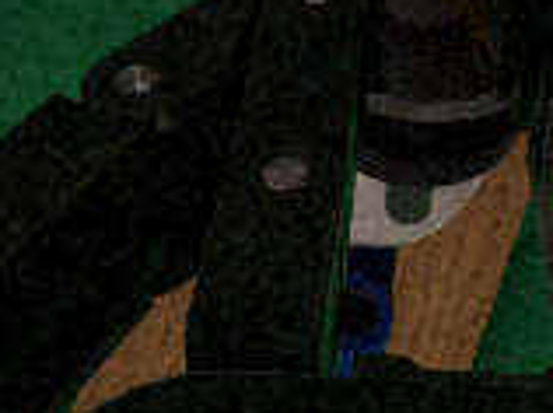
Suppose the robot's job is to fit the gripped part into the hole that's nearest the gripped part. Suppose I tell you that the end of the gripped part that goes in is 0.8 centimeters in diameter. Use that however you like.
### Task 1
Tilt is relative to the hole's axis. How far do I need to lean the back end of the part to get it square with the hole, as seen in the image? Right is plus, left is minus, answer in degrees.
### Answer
5°
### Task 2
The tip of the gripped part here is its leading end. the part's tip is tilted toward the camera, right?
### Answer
yes
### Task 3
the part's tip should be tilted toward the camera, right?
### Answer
no
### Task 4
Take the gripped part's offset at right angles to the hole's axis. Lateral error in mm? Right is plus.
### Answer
6.3 mm
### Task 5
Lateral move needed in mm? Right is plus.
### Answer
-6.3 mm
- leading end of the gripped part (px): [407, 209]
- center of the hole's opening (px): [349, 311]
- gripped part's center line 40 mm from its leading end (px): [421, 38]
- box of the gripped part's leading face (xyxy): [384, 190, 430, 228]
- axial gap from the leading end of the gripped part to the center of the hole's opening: 33.1 mm
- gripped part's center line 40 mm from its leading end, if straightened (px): [443, 55]
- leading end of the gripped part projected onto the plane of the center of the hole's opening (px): [383, 310]
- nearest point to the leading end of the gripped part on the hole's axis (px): [370, 209]
